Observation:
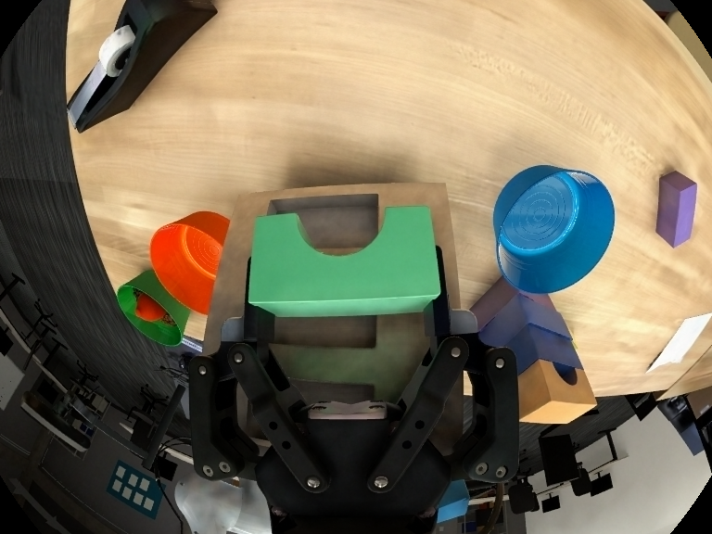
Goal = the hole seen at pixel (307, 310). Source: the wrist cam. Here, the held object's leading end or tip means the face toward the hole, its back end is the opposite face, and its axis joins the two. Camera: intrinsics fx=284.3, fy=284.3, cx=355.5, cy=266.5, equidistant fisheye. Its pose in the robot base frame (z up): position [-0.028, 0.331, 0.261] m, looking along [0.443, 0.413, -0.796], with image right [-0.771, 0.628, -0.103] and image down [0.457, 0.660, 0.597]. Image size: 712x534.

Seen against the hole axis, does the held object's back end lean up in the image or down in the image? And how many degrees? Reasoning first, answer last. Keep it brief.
Leading end at (348, 278)
30 mm back along its center line: (341, 258)
If it were straight, that would be at (338, 252)
The difference has a component of 6.5 px down in the image
At about 2.17 px/mm, that's 6.5 / 2.17 = 3.0 mm
Its back end leans asin(3.0 / 30) = 6° that way, so its leading end points up in the image
Final answer: 6° down
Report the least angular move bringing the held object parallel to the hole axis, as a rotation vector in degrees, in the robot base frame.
[6, -2, 3]
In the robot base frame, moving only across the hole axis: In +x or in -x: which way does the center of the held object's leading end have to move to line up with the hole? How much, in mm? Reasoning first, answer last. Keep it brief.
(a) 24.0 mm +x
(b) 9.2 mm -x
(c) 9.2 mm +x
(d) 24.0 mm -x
Move right ≈ -25.0 mm, along [-0.84, 0.54, -0.04]
Move down in the image ≈ 12.3 mm, along [0.24, 0.43, 0.87]
x: -25.0 × -0.84 + 12.3 × 0.24 = 24.0 mm
Final answer: a
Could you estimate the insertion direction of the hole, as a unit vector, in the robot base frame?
[0.49, 0.72, -0.49]
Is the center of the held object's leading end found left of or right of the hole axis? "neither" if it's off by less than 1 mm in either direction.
Right
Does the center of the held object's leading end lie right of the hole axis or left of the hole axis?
Right
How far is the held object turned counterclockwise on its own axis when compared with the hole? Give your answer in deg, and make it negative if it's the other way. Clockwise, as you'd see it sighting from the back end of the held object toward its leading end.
4
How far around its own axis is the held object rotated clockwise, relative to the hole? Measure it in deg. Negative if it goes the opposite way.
-4
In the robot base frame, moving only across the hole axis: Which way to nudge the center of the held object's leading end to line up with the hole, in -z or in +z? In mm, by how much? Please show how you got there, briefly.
Move right ≈ -25.0 mm, along [-0.84, 0.54, -0.04]
Move down in the image ≈ 12.3 mm, along [0.24, 0.43, 0.87]
z: -25.0 × -0.04 + 12.3 × 0.87 = 11.7 mm
Final answer: 11.7 mm +z
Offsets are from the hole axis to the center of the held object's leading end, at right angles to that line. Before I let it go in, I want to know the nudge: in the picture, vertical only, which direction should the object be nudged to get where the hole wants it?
Down
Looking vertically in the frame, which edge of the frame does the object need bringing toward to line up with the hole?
The bottom edge
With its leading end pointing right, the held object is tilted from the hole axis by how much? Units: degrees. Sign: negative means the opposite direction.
-3
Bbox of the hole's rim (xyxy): [242, 276, 377, 349]
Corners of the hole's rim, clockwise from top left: (253, 276), (377, 276), (376, 349), (242, 340)
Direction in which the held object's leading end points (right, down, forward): [0.08, 0.31, 0.95]
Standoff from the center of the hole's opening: 13.6 mm
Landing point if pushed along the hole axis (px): (352, 287)
